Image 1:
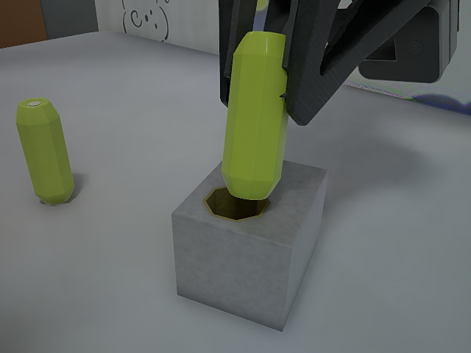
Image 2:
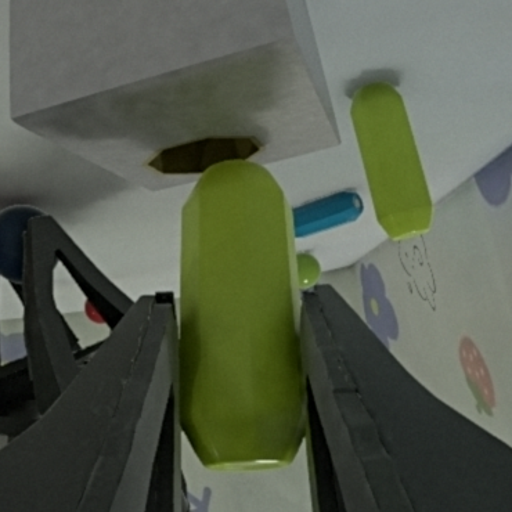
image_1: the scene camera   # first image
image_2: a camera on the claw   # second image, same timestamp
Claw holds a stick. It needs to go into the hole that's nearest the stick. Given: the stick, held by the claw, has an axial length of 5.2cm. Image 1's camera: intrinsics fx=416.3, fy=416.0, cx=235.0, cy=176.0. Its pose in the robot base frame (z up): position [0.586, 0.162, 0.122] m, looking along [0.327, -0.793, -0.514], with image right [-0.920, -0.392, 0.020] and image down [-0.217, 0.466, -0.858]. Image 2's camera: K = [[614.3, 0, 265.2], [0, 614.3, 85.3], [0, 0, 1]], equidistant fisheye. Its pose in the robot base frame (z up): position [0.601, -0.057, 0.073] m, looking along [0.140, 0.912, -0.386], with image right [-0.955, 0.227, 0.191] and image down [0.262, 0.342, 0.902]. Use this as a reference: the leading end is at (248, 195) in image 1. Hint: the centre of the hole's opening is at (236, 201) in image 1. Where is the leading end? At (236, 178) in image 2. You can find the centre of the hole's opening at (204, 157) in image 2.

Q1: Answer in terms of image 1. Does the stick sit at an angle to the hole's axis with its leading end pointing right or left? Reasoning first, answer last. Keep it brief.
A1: Leading end at (248, 195)
50 mm back along its center line: (266, 42)
If it were straight, that would be at (255, 44)
The difference has a component of 13.2 px right
At about 3.38 px/mm, that's 13.2 / 3.38 = 3.9 mm
Its back end leans asin(3.9 / 50) = 4° that way, so its leading end points left
Final answer: Left

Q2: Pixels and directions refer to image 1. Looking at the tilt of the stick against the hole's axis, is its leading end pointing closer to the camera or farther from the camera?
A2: Closer

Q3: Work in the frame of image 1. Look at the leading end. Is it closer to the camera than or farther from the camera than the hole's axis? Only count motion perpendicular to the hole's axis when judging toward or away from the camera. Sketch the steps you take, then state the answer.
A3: Image 1: leading end at (248, 195), hole at (236, 201)
Image 2: leading end at (236, 178), hole at (204, 157)
Let g be the gap along the axis, d the offset away from image 1's camera, and s the offset to the right in image 1
s ≈ 4.1 mm
In image 1 it looks 2.3 mm out along the axis: 0.83 g + 0.56 d - 0.01 s = 2.3
In image 2 it looks 4.9 mm out along the axis: 0.96 g - 0.24 d - 0.18 s = 4.9
Solving: g = 5.0 mm, d = -3.3 mm
Final answer: Closer

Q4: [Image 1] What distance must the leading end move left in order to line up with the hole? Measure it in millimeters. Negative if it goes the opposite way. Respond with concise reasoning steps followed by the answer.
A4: Leading end at (248, 195), hole at (236, 201)
Gap along the axis ≈ 5.1 mm
Pushed straight in, it lands at (248, 207)
Its miss has a component of 11.7 px right
Scale that way ≈ 2.87 px/mm
Offset = 11.7 / 2.87 = 4.1 mm
Final answer: 4.1
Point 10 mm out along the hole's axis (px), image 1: (237, 177)
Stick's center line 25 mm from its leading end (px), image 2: (240, 303)
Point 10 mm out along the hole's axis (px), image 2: (213, 208)
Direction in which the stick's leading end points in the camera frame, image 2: [-0.05, -0.74, 0.67]
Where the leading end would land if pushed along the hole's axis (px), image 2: (231, 152)

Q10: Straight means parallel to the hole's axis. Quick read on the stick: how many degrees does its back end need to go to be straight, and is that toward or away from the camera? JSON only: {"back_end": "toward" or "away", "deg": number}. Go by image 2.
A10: {"back_end": "away", "deg": 19}
